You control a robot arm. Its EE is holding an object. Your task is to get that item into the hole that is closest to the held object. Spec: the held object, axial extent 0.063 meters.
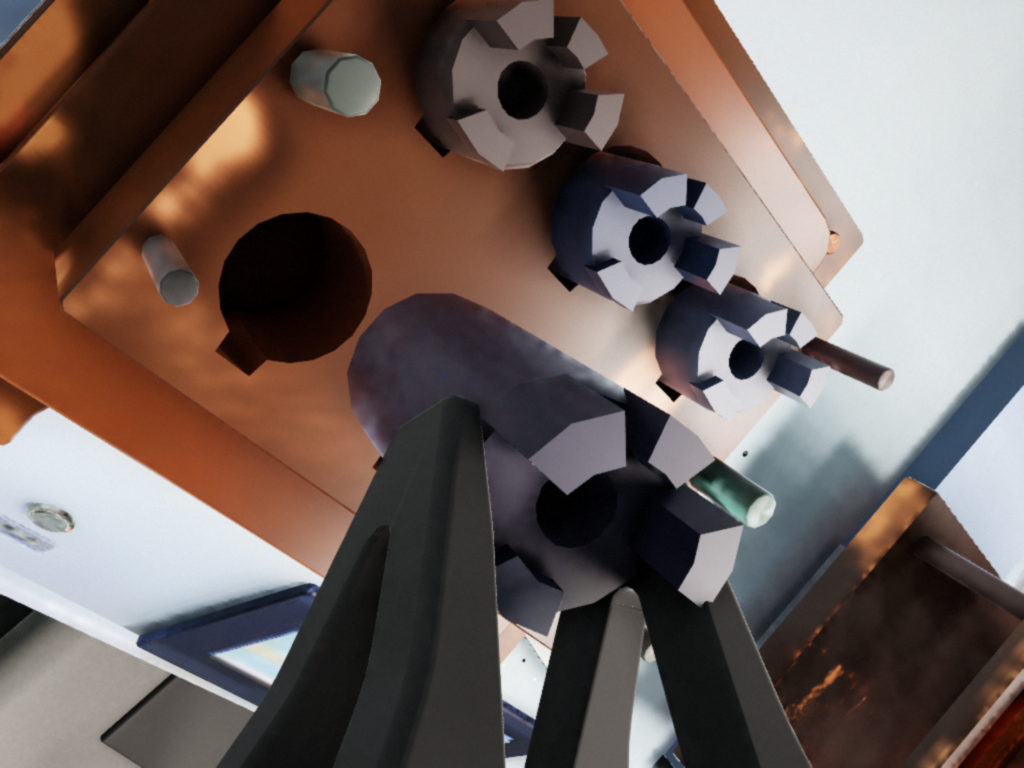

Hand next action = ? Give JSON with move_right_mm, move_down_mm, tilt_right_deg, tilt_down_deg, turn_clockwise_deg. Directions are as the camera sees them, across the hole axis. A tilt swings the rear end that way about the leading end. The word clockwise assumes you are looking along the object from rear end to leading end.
{"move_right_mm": -13.1, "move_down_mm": -4.1, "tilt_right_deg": 4, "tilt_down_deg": 4, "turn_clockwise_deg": 0}
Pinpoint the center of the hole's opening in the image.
[291, 297]
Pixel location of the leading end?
[434, 378]
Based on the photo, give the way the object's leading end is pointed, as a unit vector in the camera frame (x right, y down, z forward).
[-0.37, -0.28, 0.89]
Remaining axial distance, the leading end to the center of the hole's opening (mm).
40.3 mm
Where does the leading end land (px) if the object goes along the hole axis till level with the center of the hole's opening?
[359, 309]
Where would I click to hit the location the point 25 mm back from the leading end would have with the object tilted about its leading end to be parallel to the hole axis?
[500, 438]
